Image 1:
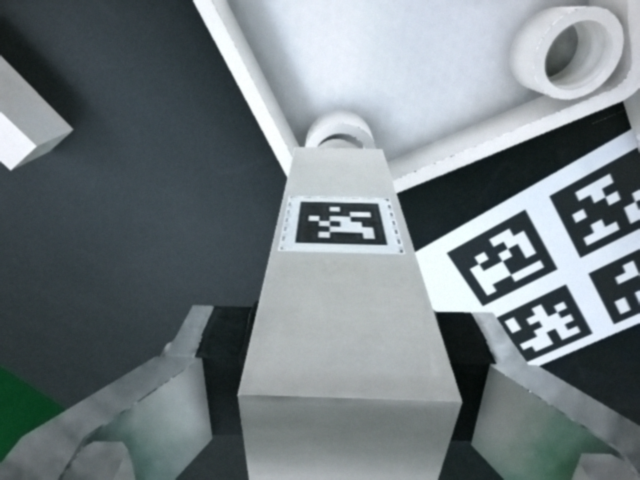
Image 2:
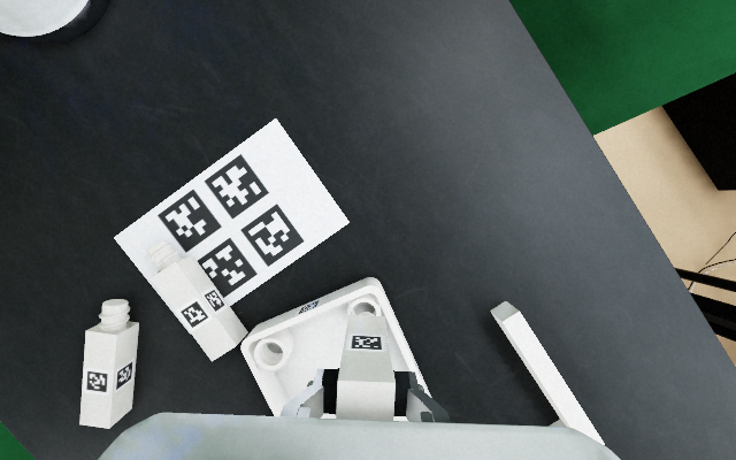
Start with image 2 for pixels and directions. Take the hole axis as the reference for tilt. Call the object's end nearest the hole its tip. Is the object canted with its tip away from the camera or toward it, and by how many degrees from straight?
Tip away from the camera, 3°
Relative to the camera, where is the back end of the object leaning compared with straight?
Toward the camera
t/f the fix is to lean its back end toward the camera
false
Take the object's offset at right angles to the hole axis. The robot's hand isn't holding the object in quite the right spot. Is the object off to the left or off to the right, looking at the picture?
It's off to the right.
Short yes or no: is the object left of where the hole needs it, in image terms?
No
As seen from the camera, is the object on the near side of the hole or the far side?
far
